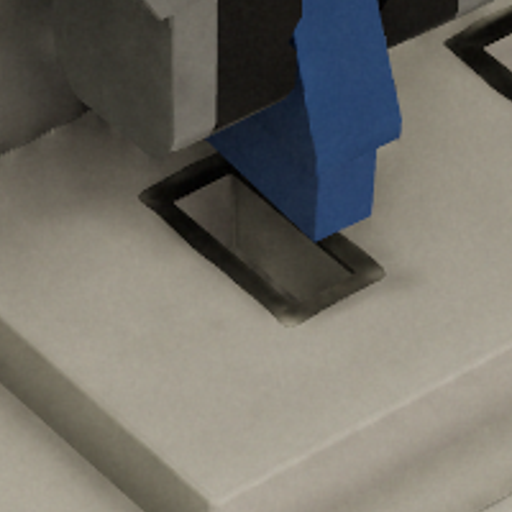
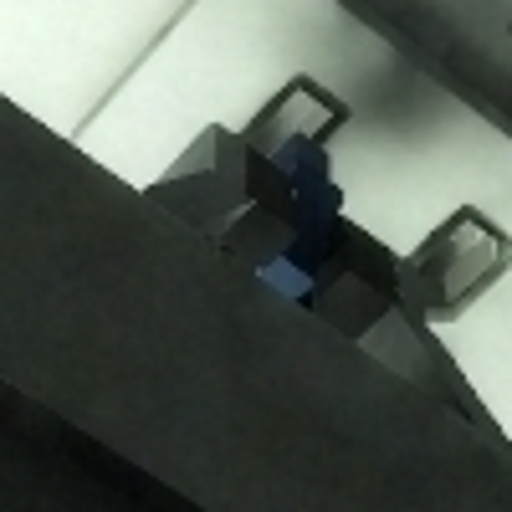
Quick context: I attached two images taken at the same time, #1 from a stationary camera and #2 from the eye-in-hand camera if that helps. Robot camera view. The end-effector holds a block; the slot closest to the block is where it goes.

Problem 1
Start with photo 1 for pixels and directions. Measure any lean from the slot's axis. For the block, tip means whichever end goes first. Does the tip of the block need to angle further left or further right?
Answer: Further right
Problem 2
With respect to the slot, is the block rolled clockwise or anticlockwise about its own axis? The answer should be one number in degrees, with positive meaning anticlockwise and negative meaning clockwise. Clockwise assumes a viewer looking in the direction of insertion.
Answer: -1.1
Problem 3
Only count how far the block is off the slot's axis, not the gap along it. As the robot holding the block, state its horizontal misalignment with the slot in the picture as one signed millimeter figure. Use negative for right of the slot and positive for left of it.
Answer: -2 mm
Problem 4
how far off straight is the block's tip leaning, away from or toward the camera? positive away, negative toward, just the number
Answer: +1.7°
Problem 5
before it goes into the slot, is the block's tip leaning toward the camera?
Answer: no
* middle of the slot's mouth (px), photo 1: [262, 235]
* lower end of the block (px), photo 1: [283, 172]
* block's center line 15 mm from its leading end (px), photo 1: [291, 48]
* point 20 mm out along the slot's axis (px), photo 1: [259, 68]
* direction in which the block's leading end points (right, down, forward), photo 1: [-0.07, 0.77, 0.64]
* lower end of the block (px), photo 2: [275, 178]
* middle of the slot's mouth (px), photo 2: [278, 141]
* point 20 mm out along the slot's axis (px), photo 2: [275, 206]
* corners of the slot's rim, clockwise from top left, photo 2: [299, 87], [335, 114], [258, 193], [223, 167]
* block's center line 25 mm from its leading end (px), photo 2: [268, 279]
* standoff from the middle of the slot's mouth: 8 mm
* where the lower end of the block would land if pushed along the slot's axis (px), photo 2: [277, 153]
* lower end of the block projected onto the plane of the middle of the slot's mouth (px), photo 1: [284, 240]
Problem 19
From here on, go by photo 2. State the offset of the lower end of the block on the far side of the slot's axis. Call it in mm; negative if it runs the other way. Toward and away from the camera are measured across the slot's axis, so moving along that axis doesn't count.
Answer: 2
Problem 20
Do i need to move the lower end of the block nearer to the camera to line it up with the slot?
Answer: yes
